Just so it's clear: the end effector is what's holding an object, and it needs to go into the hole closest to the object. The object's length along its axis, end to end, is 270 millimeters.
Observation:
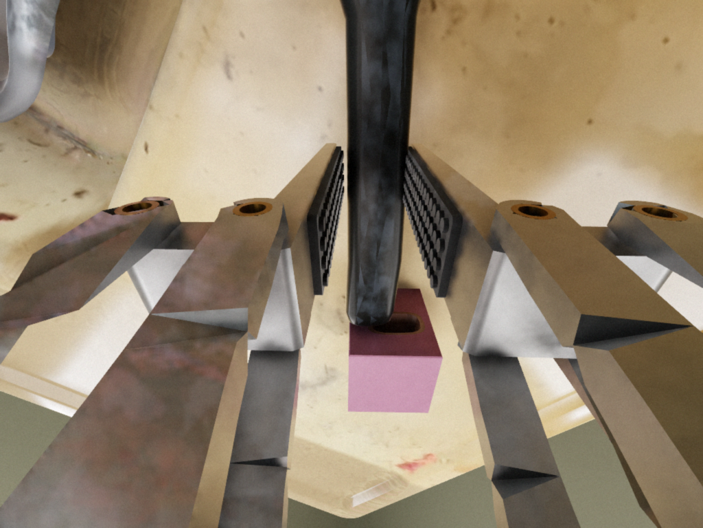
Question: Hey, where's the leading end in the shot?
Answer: [368, 321]
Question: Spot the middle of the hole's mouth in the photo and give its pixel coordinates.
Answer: [395, 322]
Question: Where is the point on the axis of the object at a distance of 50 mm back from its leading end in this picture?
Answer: [371, 239]
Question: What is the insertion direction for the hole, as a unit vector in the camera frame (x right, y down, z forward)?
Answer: [-0.01, 0.85, 0.52]
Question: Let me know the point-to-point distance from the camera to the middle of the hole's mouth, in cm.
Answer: 16.4 cm
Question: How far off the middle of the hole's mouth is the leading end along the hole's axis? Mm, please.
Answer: 1.6 mm
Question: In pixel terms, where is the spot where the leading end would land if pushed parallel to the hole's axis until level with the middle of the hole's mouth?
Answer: [368, 323]
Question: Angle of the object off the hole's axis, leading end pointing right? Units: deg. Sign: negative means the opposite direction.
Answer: 1
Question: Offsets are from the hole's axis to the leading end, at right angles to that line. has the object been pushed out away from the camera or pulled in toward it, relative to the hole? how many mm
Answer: pulled in toward the camera, 3.1 mm
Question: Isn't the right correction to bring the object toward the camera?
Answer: No
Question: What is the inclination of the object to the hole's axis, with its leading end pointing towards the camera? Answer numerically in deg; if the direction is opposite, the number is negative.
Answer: 1
